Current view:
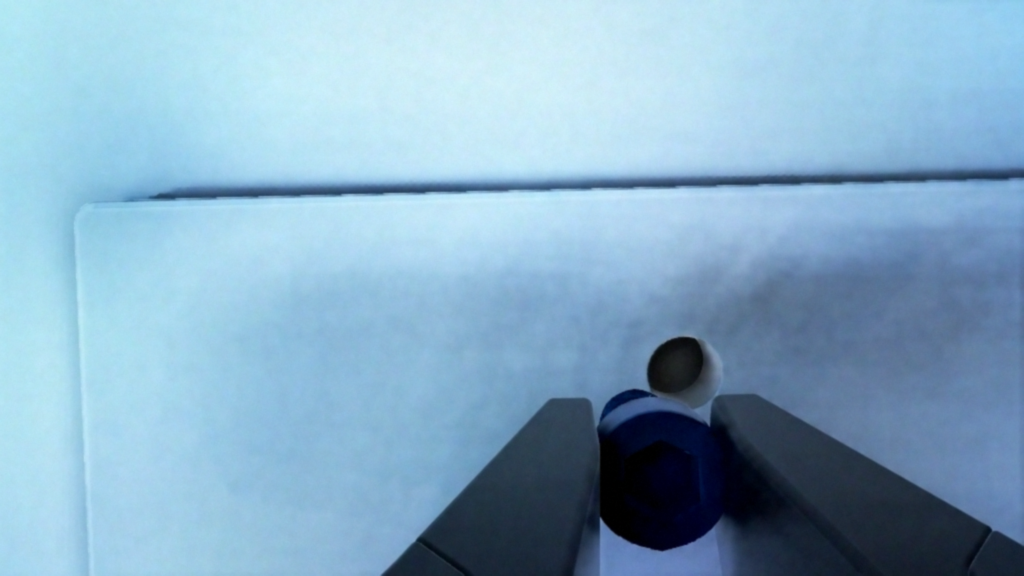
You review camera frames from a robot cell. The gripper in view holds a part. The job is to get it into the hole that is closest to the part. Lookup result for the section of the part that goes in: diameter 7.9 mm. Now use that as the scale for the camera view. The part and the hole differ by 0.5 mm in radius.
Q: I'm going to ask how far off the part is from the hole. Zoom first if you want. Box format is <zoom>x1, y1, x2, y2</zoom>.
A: <zoom>460, 240, 740, 520</zoom>
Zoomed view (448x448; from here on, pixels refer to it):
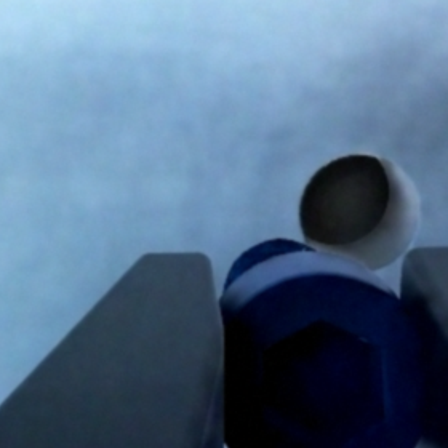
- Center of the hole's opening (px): (359, 213)
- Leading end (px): (279, 294)
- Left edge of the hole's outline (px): (300, 213)
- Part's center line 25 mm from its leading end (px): (316, 374)
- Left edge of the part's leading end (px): (221, 294)
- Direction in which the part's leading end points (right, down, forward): [0.02, -0.06, 1.00]
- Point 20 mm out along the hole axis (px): (403, 251)
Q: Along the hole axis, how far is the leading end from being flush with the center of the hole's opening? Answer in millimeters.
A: Unclear from nearly end-on: roughly 1 to 17 mm. A side view would settle it.
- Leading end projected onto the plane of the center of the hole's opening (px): (260, 262)
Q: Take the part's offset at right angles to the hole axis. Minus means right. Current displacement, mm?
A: 8 mm
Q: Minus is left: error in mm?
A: -8 mm
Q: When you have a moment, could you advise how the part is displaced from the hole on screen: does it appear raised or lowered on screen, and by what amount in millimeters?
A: Lowered, 4 mm
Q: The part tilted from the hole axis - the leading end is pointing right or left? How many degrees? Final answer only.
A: Right, 1°
